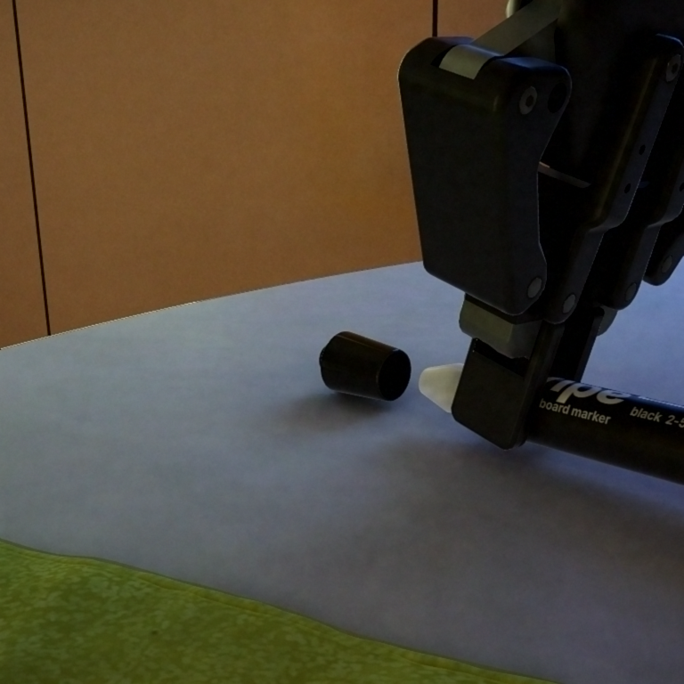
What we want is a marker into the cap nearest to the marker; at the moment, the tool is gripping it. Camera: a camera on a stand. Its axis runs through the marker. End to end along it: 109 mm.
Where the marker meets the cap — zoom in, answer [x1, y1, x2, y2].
[340, 280, 480, 420]
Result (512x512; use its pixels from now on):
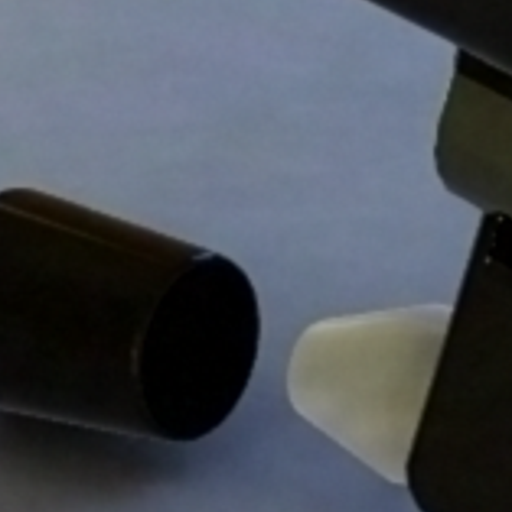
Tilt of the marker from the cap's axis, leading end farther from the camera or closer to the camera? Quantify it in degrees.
Farther, 1 degree
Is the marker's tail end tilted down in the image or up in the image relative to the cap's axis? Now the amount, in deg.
Up, 1 degree
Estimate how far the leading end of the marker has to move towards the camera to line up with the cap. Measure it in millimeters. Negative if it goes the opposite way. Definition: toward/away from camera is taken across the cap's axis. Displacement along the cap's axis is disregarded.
-4.4
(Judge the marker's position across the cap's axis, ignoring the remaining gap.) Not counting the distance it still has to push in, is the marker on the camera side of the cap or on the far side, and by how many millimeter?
On the camera side, 4.4 mm.
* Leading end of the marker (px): x=319, y=368
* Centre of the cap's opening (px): x=199, y=349
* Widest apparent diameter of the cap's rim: 173 px
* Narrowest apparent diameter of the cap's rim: 106 px
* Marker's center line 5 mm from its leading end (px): x=368, y=381
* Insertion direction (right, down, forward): [-0.73, -0.19, 0.66]
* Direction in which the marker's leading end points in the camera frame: [-0.72, -0.17, 0.67]
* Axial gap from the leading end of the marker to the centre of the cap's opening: 15.7 mm
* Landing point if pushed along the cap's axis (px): x=170, y=328
